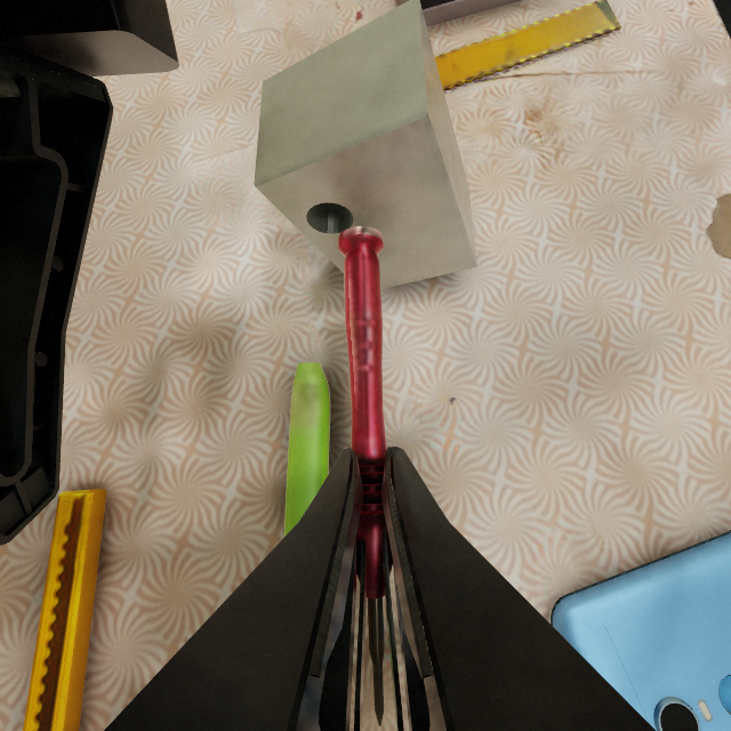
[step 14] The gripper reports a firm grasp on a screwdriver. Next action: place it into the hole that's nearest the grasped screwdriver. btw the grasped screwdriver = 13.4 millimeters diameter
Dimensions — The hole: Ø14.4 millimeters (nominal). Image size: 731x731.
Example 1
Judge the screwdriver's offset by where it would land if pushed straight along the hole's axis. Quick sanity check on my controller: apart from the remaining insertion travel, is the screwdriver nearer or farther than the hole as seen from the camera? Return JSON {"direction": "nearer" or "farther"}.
{"direction": "nearer"}

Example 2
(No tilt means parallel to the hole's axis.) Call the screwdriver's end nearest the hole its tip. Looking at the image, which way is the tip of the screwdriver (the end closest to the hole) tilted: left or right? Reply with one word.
left

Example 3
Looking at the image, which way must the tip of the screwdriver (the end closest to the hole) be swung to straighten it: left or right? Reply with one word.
right

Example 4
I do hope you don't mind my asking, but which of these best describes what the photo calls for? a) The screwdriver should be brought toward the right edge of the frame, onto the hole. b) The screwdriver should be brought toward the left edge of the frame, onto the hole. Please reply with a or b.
b

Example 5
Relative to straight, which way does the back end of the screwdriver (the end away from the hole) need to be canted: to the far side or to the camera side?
Camera side

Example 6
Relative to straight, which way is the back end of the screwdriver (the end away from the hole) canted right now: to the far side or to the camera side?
Far side

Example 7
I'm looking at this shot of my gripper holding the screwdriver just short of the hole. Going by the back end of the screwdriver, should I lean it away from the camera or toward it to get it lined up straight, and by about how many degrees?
Toward the camera, 3°
